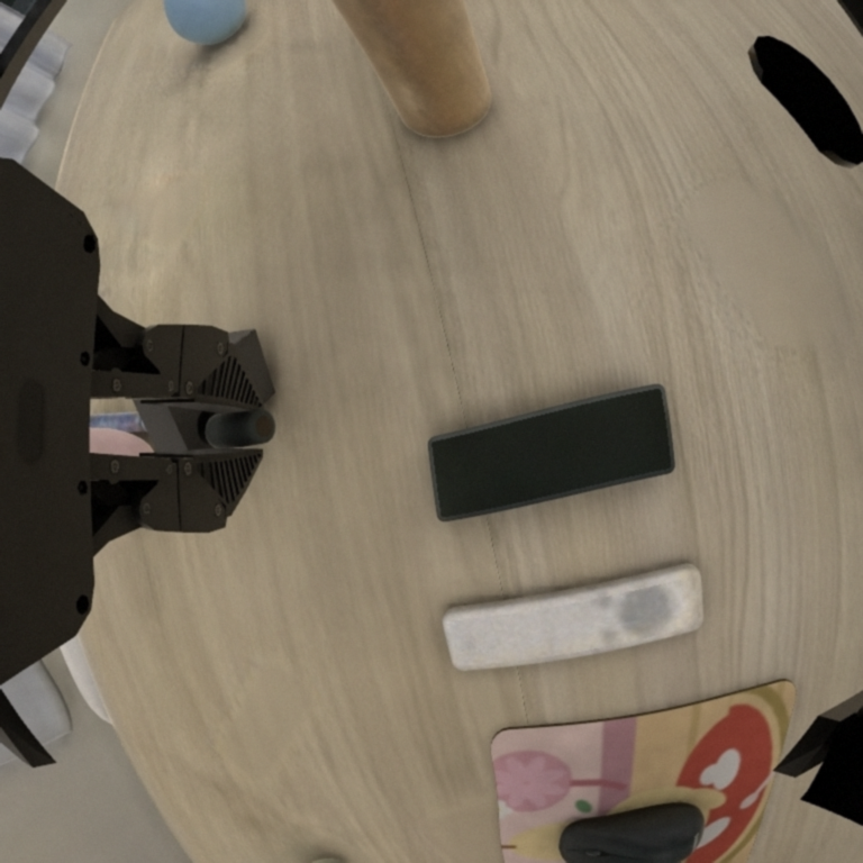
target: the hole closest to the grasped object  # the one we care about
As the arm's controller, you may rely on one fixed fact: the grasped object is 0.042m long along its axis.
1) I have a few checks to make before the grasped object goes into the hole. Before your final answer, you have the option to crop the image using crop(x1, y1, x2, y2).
crop(160, 340, 290, 470)
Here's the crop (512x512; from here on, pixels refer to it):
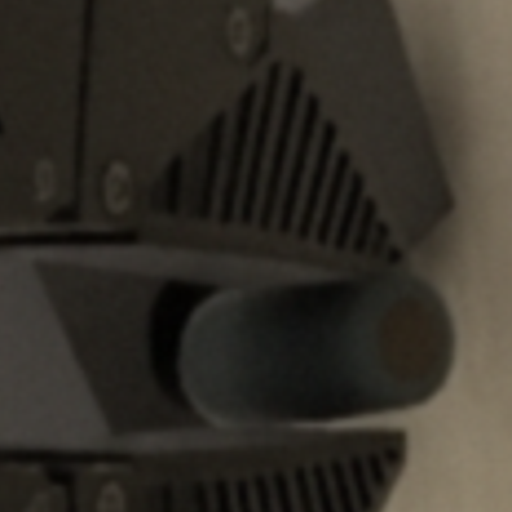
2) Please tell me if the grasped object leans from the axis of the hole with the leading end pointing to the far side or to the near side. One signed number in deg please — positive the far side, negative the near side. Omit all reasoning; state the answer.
+15
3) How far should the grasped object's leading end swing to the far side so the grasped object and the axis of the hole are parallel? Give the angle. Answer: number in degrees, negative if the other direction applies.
-15
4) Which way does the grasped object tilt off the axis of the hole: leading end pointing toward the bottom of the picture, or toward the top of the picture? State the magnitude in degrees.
1° down
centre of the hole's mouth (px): x=196, y=339
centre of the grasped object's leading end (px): x=232, y=359
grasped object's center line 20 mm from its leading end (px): x=314, y=359
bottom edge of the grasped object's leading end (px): x=232, y=429
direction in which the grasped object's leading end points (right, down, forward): [-0.86, 0.00, 0.51]
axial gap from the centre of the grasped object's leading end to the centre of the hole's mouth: 7.5 mm
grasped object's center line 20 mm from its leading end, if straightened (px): x=343, y=360
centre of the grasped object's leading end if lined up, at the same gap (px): x=235, y=339
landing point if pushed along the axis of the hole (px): x=193, y=358
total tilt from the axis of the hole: 15°
